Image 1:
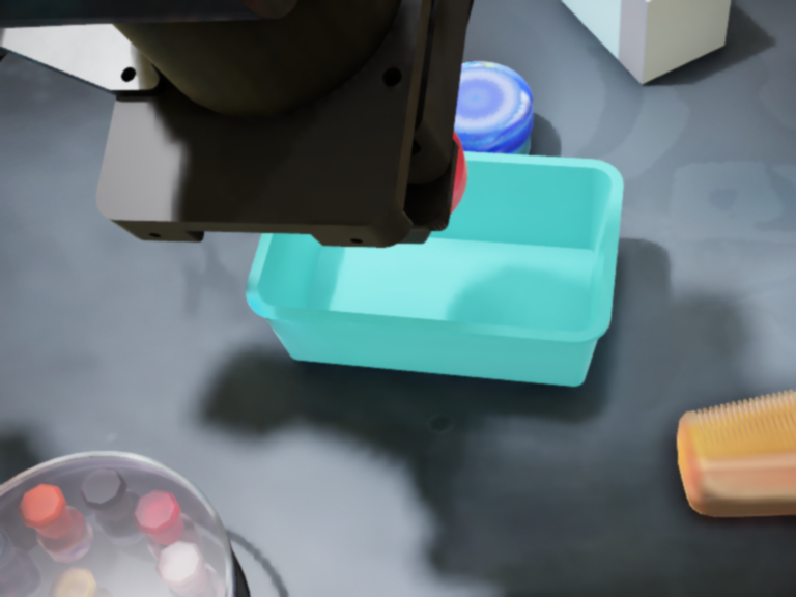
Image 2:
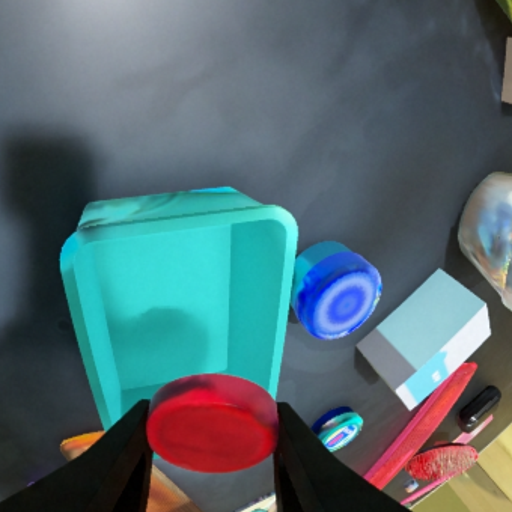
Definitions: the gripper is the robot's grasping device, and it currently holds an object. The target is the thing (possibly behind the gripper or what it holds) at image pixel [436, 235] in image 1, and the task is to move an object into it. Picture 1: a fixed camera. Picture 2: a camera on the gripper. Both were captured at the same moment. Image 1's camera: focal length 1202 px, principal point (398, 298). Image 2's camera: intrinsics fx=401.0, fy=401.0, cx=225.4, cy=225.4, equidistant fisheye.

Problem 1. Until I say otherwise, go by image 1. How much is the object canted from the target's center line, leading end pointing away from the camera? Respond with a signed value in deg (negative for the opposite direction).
18
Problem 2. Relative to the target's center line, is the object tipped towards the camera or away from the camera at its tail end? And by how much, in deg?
towards, 18 degrees
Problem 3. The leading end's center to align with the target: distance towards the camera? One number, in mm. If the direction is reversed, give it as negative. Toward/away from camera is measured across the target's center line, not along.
1
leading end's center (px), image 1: (406, 177)
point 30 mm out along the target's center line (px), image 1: (427, 169)
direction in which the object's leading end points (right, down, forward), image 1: [0.17, 0.28, 0.94]
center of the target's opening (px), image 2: (190, 365)
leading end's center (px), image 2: (213, 414)
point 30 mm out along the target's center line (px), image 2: (218, 435)
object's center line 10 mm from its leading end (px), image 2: (212, 444)
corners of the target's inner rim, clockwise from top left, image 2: (68, 244), (288, 215), (263, 428), (123, 460)
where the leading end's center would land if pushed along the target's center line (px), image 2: (188, 352)
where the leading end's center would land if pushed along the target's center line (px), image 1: (415, 235)
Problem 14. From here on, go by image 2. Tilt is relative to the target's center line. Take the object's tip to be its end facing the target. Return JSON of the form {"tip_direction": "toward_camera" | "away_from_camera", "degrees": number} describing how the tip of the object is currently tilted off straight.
{"tip_direction": "away_from_camera", "degrees": 4}
